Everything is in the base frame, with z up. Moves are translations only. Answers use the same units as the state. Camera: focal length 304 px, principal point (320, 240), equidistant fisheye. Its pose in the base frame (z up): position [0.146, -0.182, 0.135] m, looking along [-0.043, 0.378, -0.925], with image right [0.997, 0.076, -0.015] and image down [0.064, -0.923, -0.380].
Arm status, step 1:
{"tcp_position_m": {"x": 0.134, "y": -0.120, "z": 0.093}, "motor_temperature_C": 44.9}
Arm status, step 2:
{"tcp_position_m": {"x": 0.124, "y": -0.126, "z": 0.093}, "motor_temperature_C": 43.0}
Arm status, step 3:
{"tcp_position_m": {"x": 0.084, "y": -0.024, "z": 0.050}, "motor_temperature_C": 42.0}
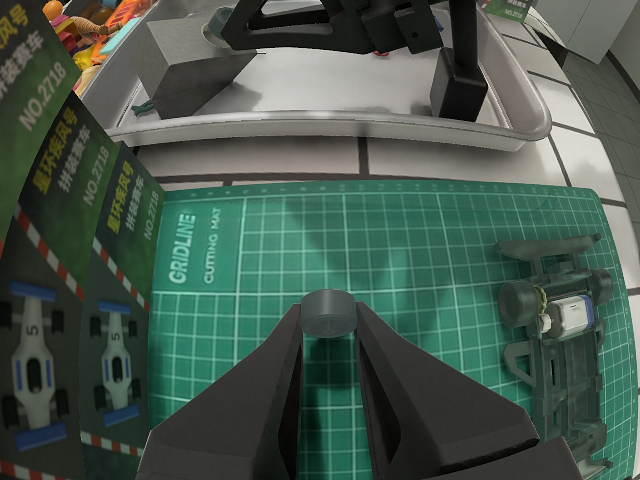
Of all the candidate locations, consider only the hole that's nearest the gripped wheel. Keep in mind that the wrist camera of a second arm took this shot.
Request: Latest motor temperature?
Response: 42.0 C
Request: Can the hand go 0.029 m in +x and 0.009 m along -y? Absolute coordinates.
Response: {"x": 0.113, "y": -0.033, "z": 0.050}
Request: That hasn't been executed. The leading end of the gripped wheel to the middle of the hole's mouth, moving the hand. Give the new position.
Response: {"x": 0.077, "y": -0.017, "z": 0.044}
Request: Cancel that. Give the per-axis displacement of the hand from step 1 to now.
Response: {"x": -0.050, "y": 0.096, "z": -0.043}
